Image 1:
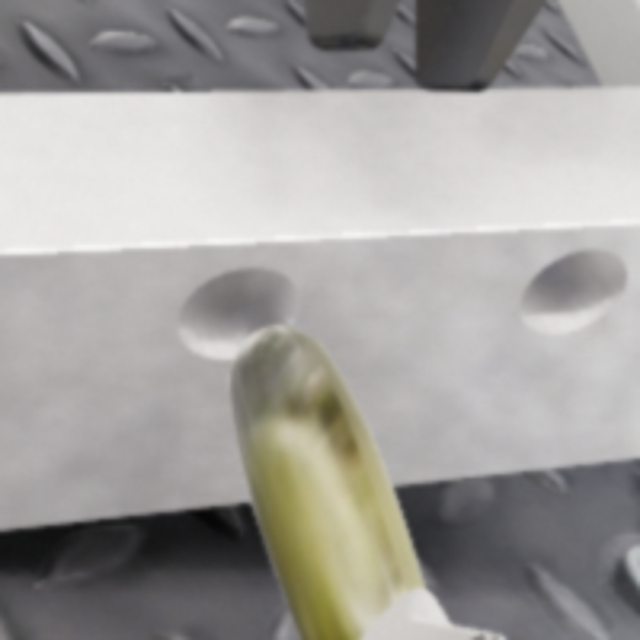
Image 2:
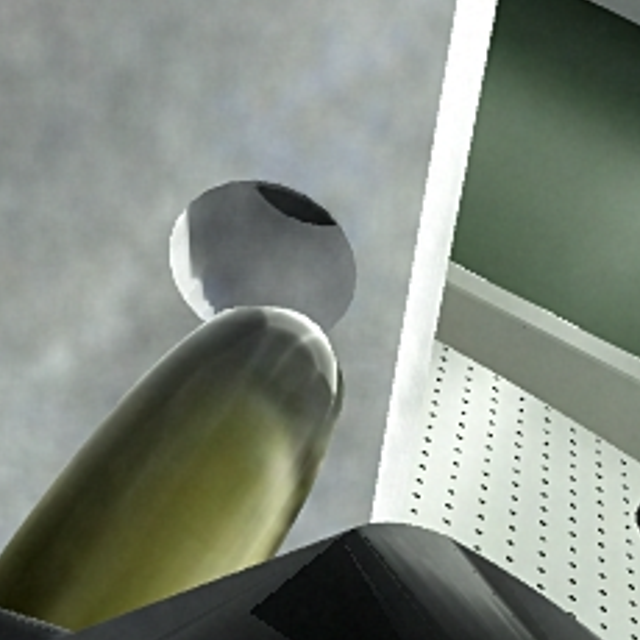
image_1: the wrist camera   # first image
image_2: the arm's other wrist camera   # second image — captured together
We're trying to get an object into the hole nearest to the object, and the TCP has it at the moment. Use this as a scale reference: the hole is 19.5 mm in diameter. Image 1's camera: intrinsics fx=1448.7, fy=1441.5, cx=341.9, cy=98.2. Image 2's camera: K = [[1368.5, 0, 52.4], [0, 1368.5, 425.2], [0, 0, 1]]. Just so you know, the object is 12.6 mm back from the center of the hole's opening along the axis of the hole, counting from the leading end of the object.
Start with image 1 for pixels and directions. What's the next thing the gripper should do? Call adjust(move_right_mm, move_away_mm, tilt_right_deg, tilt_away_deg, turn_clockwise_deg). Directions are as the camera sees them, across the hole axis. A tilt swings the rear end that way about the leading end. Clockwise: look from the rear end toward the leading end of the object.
adjust(-2.8, 5.2, 0, -9, 0)
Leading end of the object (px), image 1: (269, 345)
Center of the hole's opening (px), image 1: (239, 314)
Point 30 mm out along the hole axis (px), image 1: (289, 464)
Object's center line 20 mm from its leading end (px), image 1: (311, 462)
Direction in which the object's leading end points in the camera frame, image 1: [-0.32, -0.70, 0.64]
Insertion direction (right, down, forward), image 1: [-0.29, -0.59, 0.75]
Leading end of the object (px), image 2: (284, 350)
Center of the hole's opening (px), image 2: (260, 267)
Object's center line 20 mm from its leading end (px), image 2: (191, 483)
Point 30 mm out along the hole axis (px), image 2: (167, 442)
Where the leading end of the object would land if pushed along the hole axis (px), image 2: (316, 282)
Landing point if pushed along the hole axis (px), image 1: (249, 287)
